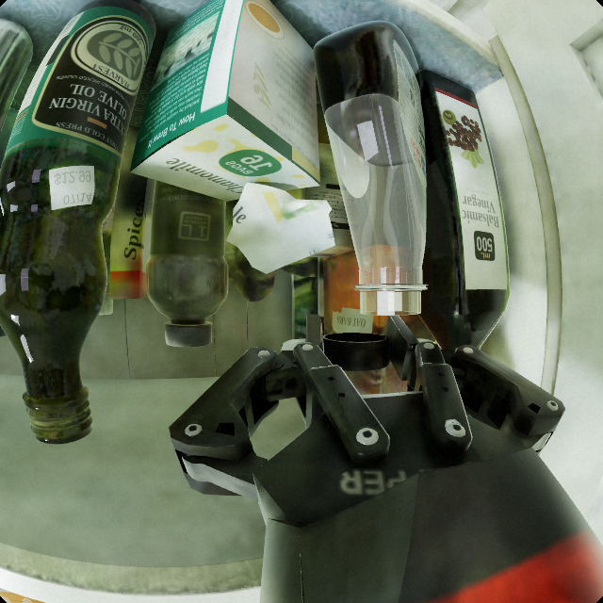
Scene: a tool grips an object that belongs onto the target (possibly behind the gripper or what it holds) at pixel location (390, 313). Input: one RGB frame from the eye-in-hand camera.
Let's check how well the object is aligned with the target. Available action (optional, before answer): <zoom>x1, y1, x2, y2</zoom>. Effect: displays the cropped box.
<zoom>230, 220, 450, 440</zoom>
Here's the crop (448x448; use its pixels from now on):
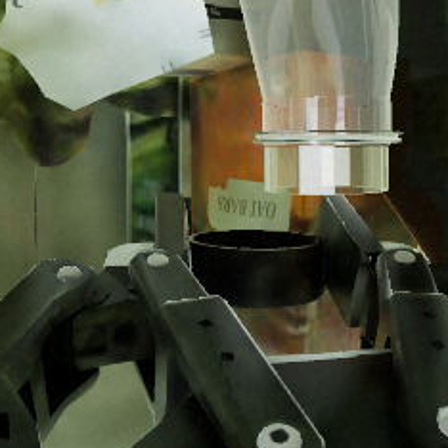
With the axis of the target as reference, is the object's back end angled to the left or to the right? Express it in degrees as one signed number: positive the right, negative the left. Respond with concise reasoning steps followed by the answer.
Leading end at (255, 237)
10 mm back along its center line: (254, 273)
If it were straight, that would be at (254, 273)
The difference has a component of 0.1 px to the left
At about 3.59 px/mm, that's 0.1 / 3.59 = 0.0 mm
Its back end leans asin(0.0 / 10) = 0° that way
Final answer: 0
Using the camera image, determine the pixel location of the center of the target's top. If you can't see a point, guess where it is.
(327, 190)
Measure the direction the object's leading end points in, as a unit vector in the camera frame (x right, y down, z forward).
[-0.01, -1.00, -0.03]
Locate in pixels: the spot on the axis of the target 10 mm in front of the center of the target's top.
(326, 228)
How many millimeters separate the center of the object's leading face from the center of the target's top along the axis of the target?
13.2 mm
